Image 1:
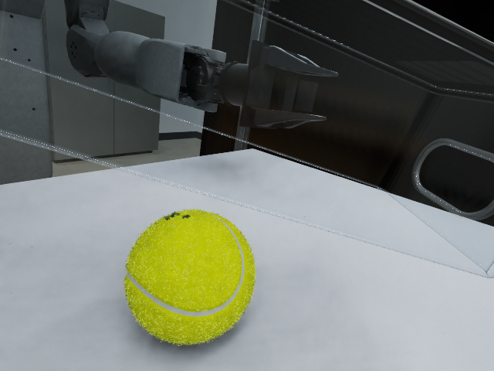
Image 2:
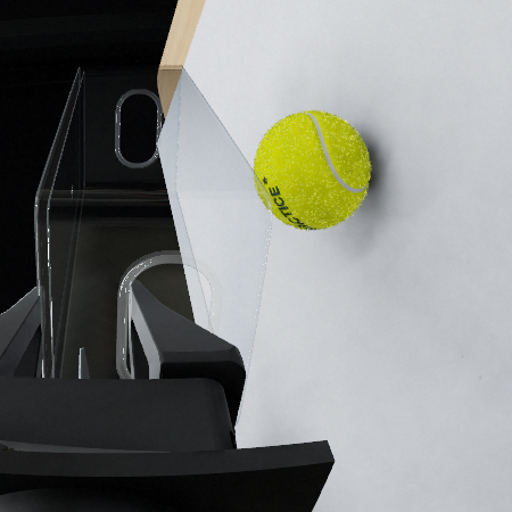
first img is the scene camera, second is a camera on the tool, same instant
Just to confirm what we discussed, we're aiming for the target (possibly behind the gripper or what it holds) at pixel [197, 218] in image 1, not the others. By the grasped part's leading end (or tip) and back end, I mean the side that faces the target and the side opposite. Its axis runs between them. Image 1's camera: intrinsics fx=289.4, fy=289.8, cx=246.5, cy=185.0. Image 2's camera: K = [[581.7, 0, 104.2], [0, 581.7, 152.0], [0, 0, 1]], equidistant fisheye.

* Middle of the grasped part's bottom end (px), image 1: (216, 155)
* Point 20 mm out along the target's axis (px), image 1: (202, 179)
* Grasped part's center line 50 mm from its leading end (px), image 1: (252, 48)
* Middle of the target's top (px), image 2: (260, 175)
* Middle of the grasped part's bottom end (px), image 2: (204, 193)
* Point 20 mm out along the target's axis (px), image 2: (225, 179)
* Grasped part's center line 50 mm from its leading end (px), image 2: (110, 192)
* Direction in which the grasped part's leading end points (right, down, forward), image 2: [1.00, 0.02, -0.01]
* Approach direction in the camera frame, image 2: [0.98, -0.08, 0.16]
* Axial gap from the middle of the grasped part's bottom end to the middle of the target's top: 30.0 mm
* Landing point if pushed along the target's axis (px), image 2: (255, 187)
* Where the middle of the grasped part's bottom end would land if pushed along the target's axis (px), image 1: (209, 211)
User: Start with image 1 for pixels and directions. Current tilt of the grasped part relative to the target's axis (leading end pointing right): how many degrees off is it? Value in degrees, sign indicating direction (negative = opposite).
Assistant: -11
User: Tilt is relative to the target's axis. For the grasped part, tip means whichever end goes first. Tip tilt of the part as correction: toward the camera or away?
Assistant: As correction, the tip should be tilted 2° toward the camera.
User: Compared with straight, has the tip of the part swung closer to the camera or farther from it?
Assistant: farther
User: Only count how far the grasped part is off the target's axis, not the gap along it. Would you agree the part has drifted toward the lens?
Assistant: No
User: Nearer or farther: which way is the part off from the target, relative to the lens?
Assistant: Farther
